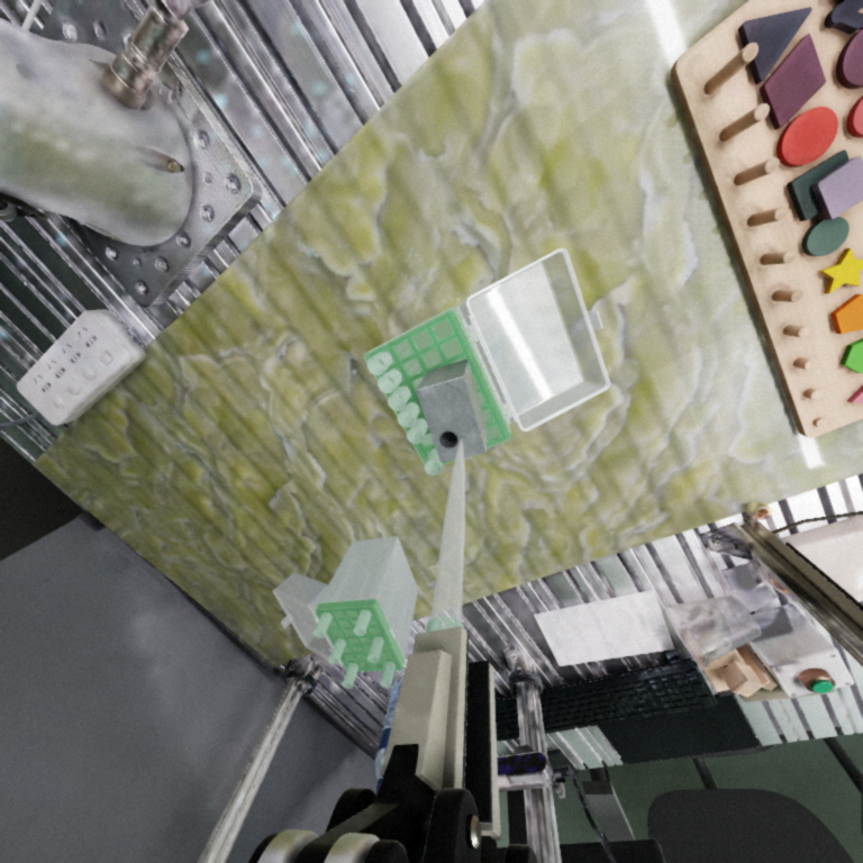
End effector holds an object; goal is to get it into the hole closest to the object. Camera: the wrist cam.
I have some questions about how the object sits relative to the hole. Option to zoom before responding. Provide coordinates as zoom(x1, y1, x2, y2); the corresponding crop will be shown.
zoom(410, 390, 530, 510)
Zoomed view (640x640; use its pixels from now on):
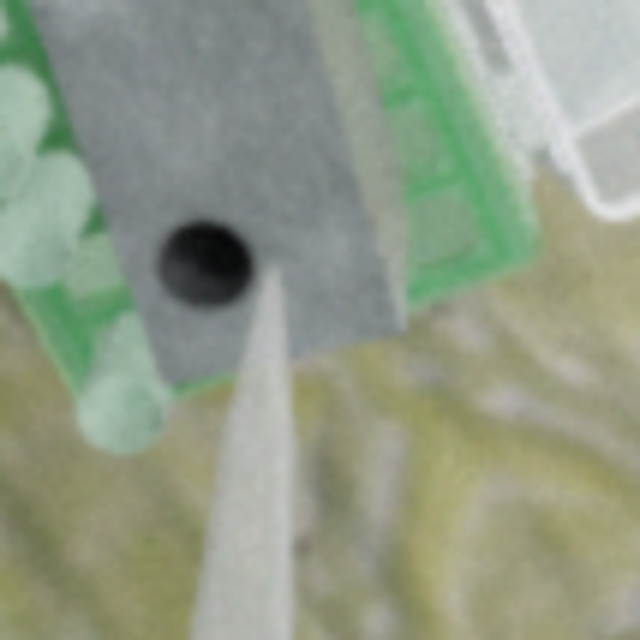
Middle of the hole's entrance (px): (205, 266)
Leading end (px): (273, 272)
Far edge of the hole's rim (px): (197, 307)
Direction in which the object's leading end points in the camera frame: [0.12, -0.50, 0.86]
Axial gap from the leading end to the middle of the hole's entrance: 0.99 cm
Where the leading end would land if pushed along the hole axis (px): (277, 241)
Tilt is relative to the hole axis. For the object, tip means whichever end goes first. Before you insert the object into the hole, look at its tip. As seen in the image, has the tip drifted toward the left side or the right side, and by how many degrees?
The left side, 2 degrees
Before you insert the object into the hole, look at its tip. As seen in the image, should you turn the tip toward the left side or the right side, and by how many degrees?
The right side, 2 degrees
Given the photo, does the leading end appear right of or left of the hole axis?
Right
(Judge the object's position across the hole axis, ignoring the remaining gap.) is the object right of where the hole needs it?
yes
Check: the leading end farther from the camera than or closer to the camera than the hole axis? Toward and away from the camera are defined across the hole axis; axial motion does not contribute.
Closer
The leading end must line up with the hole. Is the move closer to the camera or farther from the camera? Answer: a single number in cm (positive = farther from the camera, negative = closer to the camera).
0.56
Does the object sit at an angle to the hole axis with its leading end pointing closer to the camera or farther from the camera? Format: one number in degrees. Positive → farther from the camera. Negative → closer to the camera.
-6
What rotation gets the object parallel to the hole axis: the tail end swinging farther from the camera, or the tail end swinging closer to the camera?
Closer
